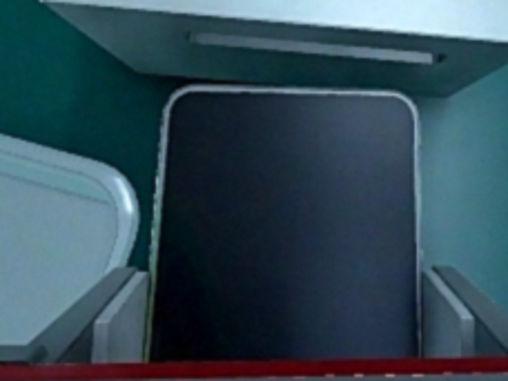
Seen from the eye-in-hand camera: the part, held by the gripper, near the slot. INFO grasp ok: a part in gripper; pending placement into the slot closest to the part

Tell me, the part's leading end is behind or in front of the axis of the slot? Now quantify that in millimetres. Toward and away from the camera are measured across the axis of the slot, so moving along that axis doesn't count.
Unclear from this view: somewhere between 4.0 mm behind and 16.0 mm behind. I'd look again from closer, or from another side.
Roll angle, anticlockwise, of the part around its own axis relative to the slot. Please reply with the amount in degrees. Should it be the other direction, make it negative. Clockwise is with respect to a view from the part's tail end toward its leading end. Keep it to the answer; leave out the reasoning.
-1
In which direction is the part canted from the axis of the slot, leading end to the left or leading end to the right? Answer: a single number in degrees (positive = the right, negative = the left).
-3
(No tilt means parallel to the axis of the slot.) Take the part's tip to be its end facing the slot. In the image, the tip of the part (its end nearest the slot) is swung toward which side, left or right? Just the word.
left
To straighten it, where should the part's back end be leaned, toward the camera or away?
It should be leaned toward the camera.
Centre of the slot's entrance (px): (315, 48)
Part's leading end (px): (294, 87)
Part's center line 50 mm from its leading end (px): (288, 258)
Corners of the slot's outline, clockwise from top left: (179, 31), (450, 55), (439, 64), (187, 42)
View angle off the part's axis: 83°
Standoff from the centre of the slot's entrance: 11.8 mm
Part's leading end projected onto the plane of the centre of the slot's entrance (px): (297, 50)
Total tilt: 4°
